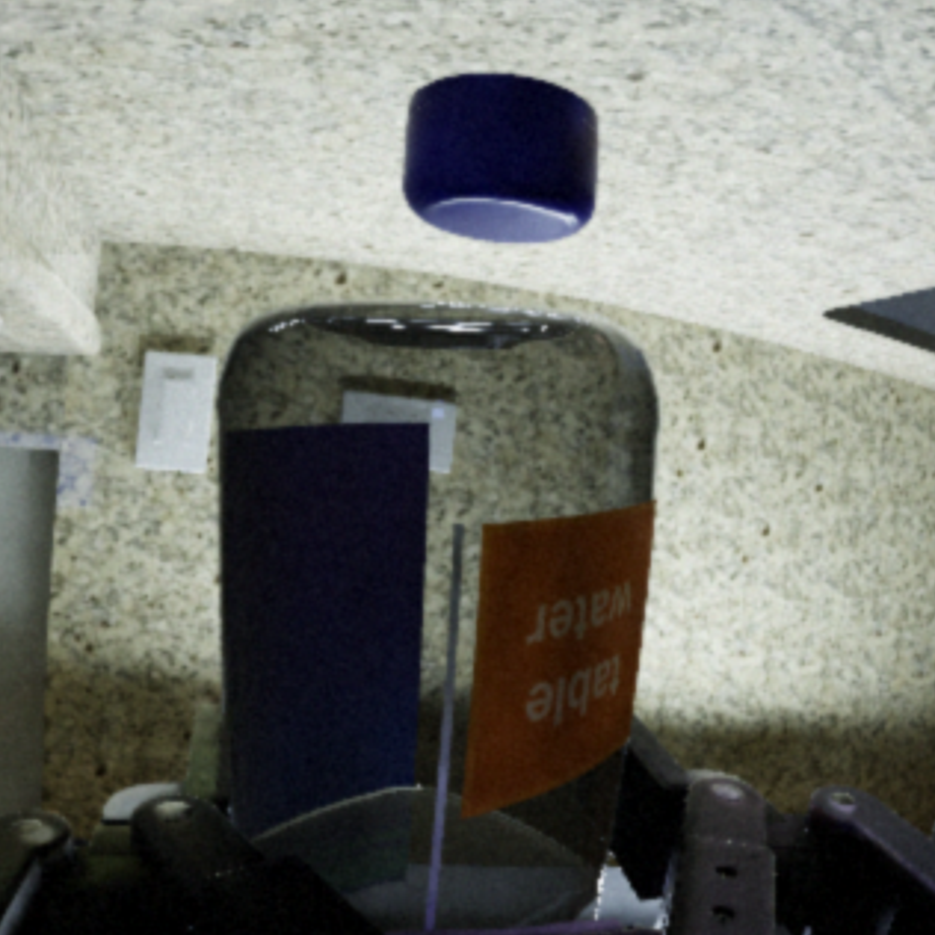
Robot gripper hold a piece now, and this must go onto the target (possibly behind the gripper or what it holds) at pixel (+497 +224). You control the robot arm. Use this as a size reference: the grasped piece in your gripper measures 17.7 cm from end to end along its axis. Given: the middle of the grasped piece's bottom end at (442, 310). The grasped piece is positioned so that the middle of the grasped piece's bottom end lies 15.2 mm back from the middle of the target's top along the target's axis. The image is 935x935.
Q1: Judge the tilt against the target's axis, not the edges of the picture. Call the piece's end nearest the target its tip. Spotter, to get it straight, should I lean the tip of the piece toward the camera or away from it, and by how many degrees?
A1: Away from the camera, 9°
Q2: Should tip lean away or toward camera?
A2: away
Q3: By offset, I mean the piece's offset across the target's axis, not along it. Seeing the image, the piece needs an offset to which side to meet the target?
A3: The right
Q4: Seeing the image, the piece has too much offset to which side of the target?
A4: The left
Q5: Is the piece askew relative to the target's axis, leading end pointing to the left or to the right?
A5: Left
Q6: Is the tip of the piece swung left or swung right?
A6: It's swung left.
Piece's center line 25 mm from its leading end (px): (438, 469)
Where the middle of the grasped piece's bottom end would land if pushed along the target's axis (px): (449, 218)
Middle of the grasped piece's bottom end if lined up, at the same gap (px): (490, 316)
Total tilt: 10 deg
